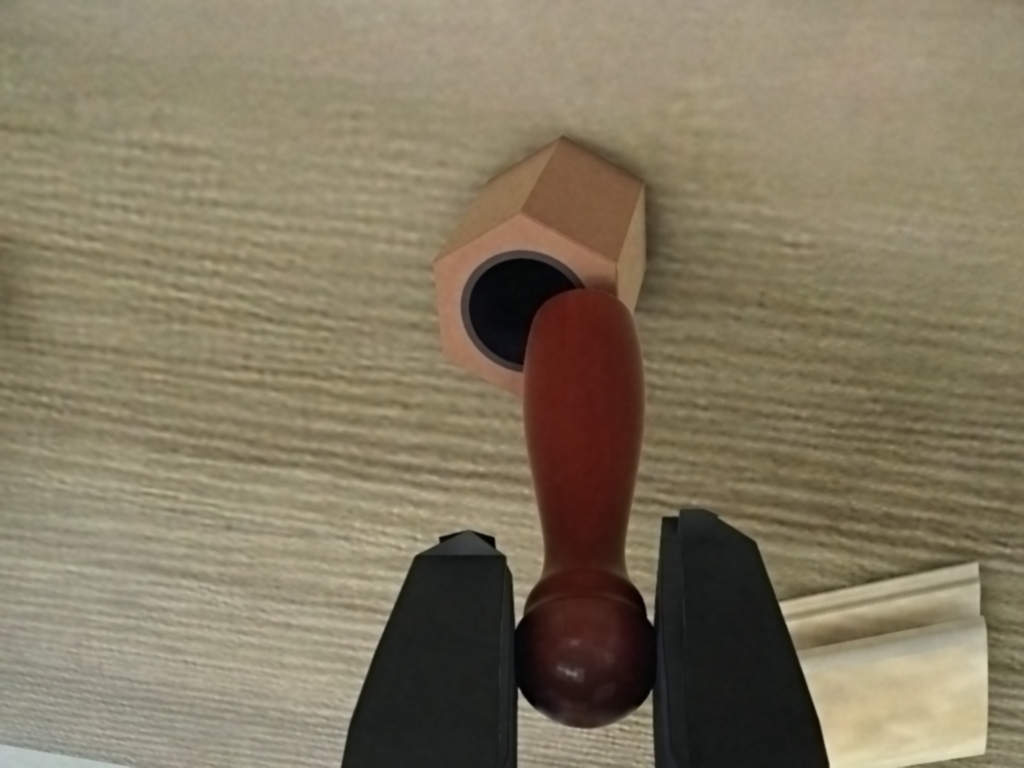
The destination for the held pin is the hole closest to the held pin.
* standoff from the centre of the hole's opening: 4 mm

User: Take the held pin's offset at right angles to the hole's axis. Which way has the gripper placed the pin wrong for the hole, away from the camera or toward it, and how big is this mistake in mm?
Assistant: Toward the camera, 3 mm.

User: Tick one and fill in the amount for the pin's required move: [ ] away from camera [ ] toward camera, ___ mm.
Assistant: Away from camera, 3 mm

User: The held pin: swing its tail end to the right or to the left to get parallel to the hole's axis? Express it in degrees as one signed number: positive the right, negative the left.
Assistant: -12.6

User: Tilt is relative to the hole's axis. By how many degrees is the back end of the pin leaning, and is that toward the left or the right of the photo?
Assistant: 12.6°, toward the right.

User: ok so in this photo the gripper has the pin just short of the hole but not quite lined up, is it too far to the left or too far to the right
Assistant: too far to the right
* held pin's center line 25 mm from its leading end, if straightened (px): (557, 401)
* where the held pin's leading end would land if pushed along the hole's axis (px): (586, 318)
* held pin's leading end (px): (583, 327)

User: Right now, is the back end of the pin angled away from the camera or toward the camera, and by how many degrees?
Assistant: Away from the camera, 9.8 degrees

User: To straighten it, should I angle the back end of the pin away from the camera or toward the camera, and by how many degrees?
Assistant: Toward the camera, 9.8 degrees
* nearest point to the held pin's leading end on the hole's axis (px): (521, 322)
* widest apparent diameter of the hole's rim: 118 px
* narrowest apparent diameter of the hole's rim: 104 px
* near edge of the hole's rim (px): (545, 262)
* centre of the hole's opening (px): (526, 313)
